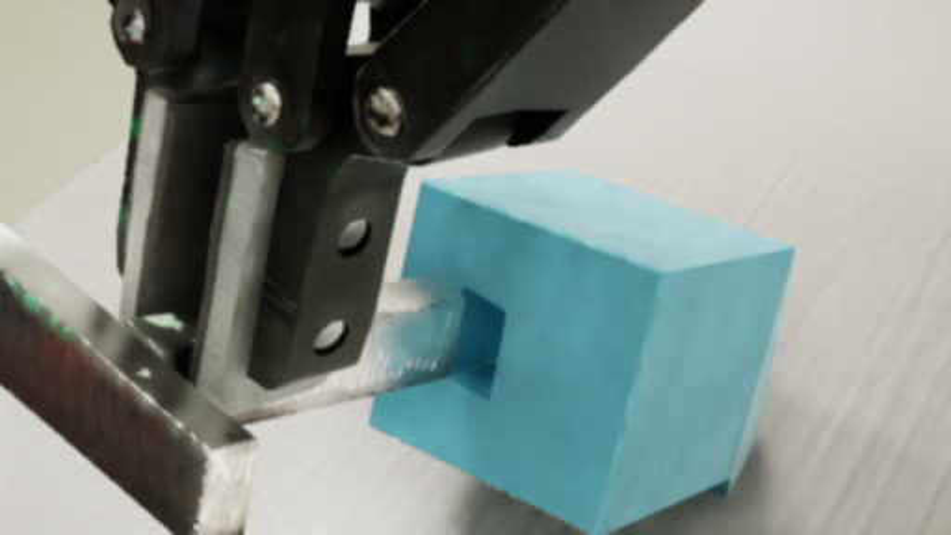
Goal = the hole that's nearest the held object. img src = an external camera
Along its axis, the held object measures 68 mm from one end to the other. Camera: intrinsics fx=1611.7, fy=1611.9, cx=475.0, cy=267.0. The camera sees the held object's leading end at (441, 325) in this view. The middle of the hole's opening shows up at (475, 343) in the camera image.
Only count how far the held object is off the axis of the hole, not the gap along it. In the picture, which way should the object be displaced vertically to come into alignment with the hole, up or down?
Down
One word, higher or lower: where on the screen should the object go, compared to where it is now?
lower
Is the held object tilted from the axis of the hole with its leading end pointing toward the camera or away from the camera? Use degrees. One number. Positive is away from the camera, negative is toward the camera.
-5.9
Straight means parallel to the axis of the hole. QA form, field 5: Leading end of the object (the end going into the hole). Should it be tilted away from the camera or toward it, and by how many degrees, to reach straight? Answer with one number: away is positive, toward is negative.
5.9°
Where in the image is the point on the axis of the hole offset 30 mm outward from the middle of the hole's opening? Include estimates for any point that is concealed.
(356, 369)
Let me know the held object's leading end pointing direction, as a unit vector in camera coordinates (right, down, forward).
[0.65, -0.09, 0.75]
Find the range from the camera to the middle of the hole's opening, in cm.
25.4 cm
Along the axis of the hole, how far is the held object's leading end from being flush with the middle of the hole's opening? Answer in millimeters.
7.1 mm
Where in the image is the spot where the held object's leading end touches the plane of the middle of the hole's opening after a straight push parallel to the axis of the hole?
(468, 320)
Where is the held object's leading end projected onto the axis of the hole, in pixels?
(449, 349)
